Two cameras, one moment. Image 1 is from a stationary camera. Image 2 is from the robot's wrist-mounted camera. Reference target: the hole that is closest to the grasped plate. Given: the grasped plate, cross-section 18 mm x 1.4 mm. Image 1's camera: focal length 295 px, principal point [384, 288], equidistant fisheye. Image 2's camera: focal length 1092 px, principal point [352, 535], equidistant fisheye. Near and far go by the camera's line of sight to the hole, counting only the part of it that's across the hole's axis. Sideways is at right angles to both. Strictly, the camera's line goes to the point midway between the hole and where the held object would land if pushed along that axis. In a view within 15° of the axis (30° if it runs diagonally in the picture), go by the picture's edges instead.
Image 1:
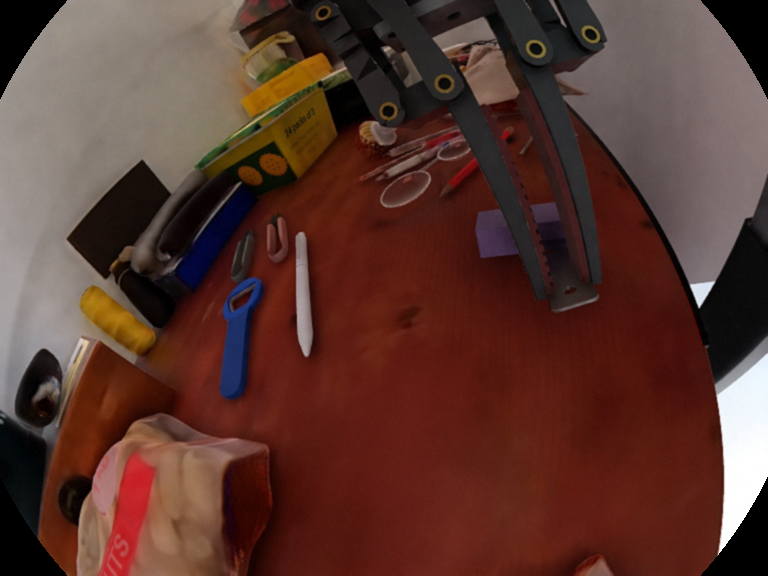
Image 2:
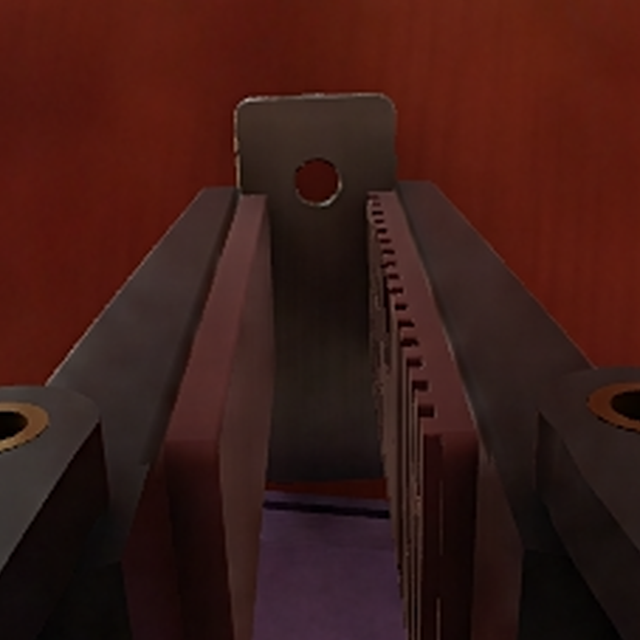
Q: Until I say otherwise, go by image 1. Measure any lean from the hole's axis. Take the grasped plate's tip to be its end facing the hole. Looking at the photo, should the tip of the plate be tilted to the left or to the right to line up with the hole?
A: To the right.
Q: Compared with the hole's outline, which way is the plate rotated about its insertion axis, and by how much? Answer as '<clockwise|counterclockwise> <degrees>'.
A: counterclockwise 12.1
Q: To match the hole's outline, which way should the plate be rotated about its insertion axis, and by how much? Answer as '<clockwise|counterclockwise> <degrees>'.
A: clockwise 12.1
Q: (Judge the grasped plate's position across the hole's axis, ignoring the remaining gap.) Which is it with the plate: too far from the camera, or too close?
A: Too far from the camera, 5.1 mm.
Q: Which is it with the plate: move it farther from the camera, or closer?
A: Move it closer to the camera, 5.1 mm.
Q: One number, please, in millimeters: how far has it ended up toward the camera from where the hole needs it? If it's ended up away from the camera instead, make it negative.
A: -5.1 mm
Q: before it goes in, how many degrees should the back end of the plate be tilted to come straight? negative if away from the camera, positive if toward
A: -4.2°
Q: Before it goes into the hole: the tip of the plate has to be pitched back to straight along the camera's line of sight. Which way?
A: Toward the lens
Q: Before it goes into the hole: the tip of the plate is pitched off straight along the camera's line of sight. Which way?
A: Away from the lens
